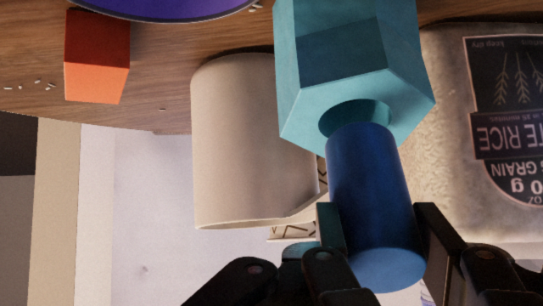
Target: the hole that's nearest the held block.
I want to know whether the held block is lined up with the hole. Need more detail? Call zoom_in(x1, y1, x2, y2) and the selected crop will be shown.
zoom_in(240, 26, 520, 306)
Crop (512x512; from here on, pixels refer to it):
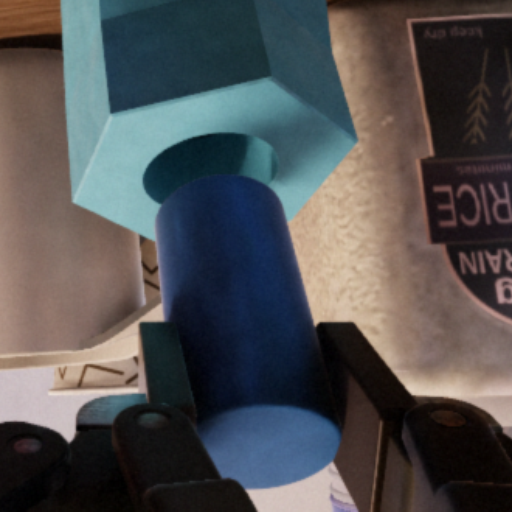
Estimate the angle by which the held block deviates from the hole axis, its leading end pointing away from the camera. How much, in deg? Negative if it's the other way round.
14
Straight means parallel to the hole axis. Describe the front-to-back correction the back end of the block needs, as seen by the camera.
Leaning away from the camera
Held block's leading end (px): [218, 221]
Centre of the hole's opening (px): [210, 174]
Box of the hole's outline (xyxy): [142, 132, 279, 211]
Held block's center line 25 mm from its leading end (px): [233, 304]
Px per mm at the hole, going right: 4.3
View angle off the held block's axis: 45°
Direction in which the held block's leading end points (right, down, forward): [0.01, -0.70, 0.71]
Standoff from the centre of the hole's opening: 13 mm
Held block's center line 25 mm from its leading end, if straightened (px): [235, 320]
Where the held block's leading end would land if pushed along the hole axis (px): [210, 175]
